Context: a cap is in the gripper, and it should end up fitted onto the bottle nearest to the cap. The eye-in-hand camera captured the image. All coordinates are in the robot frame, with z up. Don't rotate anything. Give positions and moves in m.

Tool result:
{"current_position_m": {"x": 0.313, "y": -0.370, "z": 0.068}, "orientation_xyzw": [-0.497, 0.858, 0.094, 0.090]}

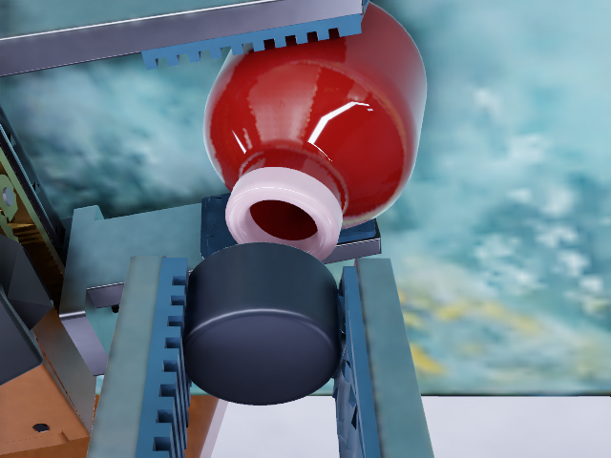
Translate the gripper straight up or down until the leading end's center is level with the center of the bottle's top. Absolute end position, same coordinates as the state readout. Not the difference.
{"x": 0.313, "y": -0.370, "z": 0.051}
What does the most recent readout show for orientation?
[-0.497, 0.858, 0.094, 0.090]
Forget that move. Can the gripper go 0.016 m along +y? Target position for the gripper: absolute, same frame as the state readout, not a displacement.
{"x": 0.313, "y": -0.354, "z": 0.068}
